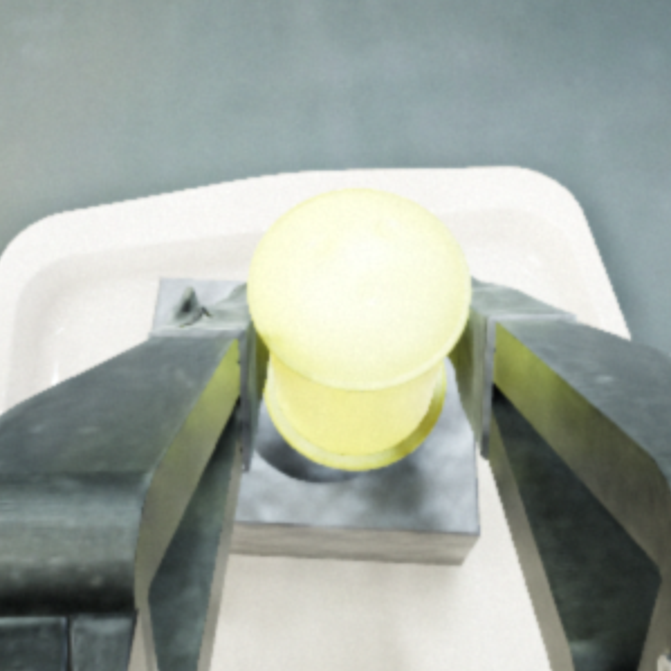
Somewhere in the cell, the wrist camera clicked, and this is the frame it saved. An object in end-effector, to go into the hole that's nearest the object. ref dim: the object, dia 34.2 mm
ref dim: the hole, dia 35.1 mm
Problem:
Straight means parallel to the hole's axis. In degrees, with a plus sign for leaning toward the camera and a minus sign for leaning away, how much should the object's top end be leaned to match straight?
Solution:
-2°
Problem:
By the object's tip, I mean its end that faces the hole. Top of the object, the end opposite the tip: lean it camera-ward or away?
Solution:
Away
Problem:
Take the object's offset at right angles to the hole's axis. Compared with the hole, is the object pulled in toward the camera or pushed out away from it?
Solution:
Pulled in
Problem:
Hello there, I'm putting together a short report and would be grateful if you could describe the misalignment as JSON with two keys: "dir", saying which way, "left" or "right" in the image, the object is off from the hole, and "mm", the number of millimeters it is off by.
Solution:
{"dir": "right", "mm": 6}
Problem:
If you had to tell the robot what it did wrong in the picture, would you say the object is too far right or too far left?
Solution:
I'd say it's too far right.
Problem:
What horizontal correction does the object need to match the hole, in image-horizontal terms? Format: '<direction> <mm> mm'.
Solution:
left 6 mm
